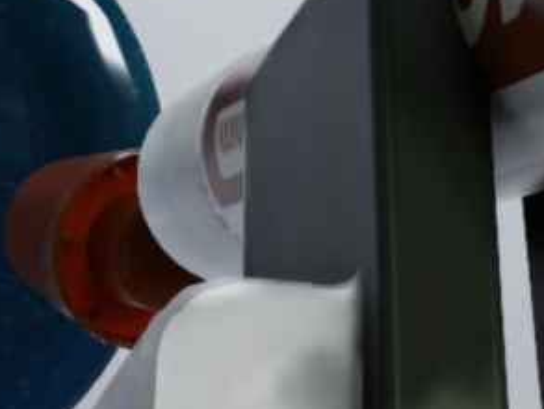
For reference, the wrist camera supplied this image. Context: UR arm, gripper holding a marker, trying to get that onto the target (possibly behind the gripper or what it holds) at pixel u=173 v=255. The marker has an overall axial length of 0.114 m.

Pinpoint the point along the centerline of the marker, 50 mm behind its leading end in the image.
(482, 71)
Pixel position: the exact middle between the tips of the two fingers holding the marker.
(495, 39)
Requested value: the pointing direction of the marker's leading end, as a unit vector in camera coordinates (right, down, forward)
[-0.45, 0.20, 0.87]
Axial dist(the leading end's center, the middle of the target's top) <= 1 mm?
no
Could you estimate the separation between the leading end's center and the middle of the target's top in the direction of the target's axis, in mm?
10.8 mm
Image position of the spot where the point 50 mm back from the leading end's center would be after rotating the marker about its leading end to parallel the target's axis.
(531, 229)
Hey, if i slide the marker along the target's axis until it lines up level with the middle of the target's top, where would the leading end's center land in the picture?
(190, 175)
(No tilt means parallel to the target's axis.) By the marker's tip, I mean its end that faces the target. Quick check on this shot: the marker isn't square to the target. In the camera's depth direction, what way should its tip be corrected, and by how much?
Toward the camera, 6°
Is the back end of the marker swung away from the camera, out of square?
No
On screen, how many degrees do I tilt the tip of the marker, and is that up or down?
11°, up
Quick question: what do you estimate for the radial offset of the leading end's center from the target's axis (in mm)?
7.4 mm
